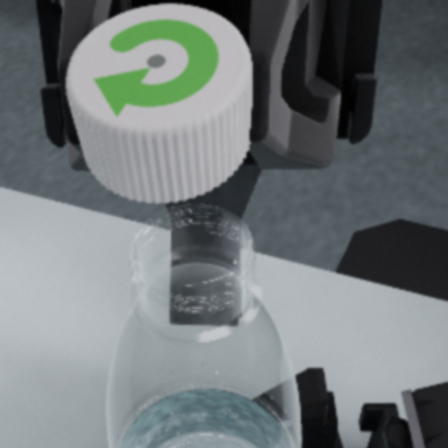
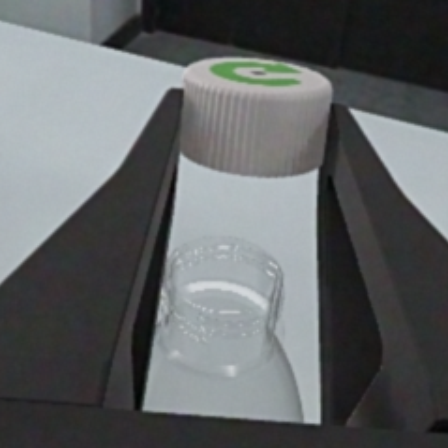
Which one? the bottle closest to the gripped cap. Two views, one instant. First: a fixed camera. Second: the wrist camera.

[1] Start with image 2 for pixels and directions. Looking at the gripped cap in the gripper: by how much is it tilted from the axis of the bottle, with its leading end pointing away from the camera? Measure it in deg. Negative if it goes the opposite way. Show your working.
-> If it were straight, the gripped cap would be seen about 59° from end-on
It's seen about 71° from end-on
Its back end leans 71 - 59 = 12° away from the camera, so its leading end points toward the camera
Answer: -12
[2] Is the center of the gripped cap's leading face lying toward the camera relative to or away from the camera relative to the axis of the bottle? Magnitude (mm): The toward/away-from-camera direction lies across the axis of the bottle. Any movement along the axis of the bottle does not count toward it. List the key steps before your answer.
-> Image 2: leading end at (250, 150), bottle at (223, 272)
Image 1: leading end at (166, 136), bottle at (191, 242)
Let g be the gap along the axis, d the offset away from image 2's camera, and s the offset to the right in image 2
s ≈ 2.6 mm
In image 2 it looks 26.1 mm out along the axis: 0.75 g + 0.66 d - 0.01 s = 26.1
In image 1 it looks 20.0 mm out along the axis: 0.73 g - 0.67 d + 0.13 s = 20.0
Solving: g = 31.0 mm, d = 4.4 mm
Answer: Away, 4.4 mm
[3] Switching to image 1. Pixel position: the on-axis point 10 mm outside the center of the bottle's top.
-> (188, 207)
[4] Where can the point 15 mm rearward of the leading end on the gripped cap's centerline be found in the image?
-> (157, 71)
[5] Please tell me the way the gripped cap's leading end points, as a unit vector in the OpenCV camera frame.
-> [0.13, 0.46, 0.88]
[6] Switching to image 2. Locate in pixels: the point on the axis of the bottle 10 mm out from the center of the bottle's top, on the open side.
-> (227, 238)
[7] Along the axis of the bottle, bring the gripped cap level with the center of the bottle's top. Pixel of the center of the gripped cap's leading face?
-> (236, 261)
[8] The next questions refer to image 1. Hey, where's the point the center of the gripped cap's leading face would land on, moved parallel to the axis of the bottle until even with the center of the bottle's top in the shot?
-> (176, 255)
